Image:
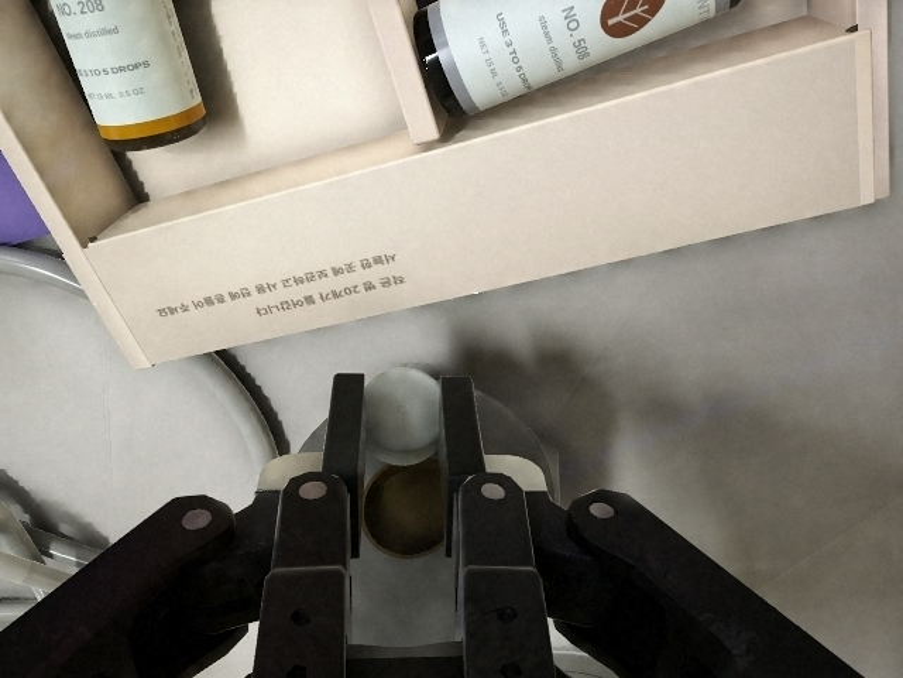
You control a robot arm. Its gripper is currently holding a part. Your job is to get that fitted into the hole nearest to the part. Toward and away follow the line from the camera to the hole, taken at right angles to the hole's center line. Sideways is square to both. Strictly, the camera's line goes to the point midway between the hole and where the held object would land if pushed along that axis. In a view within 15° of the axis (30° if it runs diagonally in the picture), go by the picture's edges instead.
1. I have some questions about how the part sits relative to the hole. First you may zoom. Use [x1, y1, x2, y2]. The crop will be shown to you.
[220, 310, 540, 630]
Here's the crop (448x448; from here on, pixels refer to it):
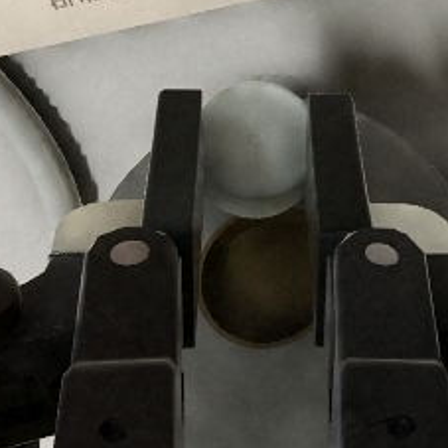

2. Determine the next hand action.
Swing the part's back end 9 degrees left and 11 degrees away from the camera, pivoting on its leading end. Move the part 8.5 mm left and 14.1 mm toward the camera. Then guide it straight in.
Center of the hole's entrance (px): x=267, y=274
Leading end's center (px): x=255, y=158
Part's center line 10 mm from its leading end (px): x=256, y=138
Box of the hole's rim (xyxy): [200, 209, 334, 342]
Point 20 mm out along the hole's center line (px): x=241, y=234
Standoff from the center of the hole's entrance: 13.8 mm
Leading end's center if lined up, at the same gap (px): x=250, y=247
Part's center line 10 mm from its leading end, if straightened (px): x=242, y=133
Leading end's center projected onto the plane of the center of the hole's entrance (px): x=271, y=189
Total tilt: 15 degrees
